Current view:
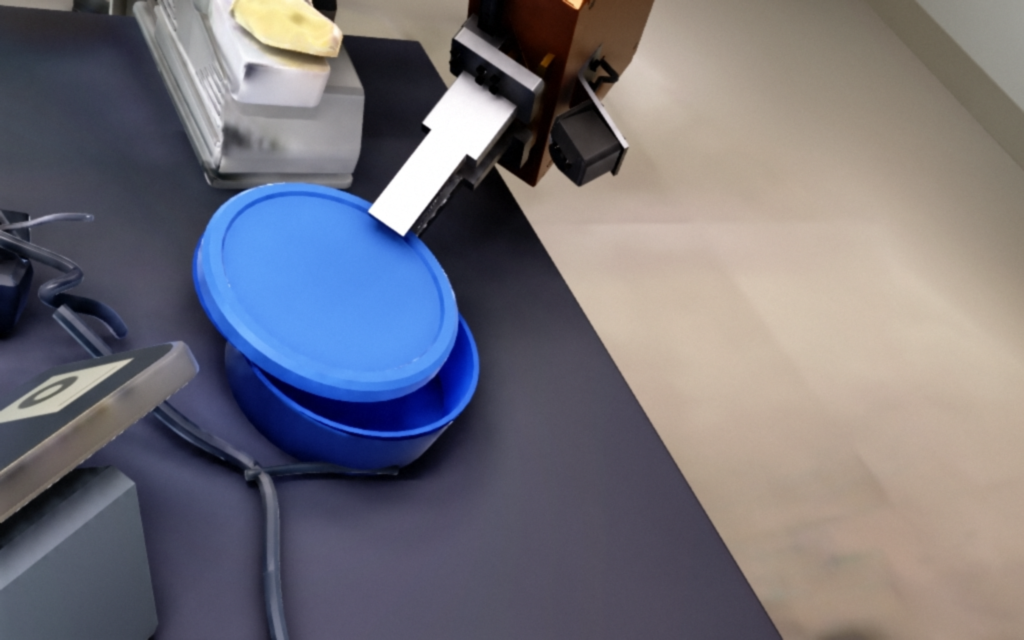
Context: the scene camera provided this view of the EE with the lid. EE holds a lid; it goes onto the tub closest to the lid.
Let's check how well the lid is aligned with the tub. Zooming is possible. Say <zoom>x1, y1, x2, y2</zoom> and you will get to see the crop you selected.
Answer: <zoom>30, 30, 640, 640</zoom>
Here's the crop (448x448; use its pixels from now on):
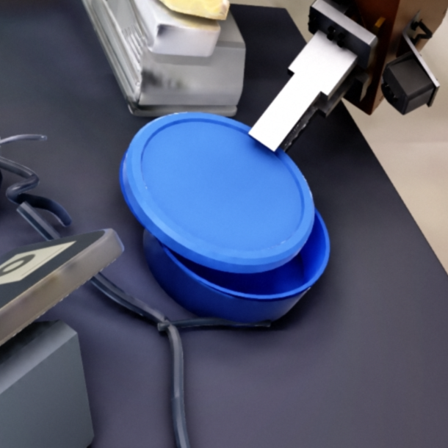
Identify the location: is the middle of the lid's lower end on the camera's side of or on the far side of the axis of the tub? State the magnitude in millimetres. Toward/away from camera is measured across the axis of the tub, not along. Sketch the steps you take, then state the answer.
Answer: Leading end at [219, 193], tub at [241, 222]
Gap along the axis ≈ 1.1 mm
Pushed straight on, it lands at [218, 194]
Its miss has a component of 16.4 px away from the camera
Scale that way ≈ 1.41 px/mm
Offset = 16.4 / 1.41 = 11.6 mm
=> Far side, 11.6 mm
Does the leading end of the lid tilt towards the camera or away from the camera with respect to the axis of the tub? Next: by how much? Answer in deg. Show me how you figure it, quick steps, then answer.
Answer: Leading end at [219, 193]
10 mm back along its center line: [225, 178]
If it were straight, that would be at [225, 178]
The difference has a component of 0.1 px away from the camera
At about 1.38 px/mm, that's 0.1 / 1.38 = 0.1 mm
Its top leans asin(0.1 / 10) = 1° that way, so its leading end points towards the camera
=> Towards, 1 deg
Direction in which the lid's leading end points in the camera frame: [-0.40, 0.67, 0.63]
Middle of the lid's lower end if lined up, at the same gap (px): [242, 221]
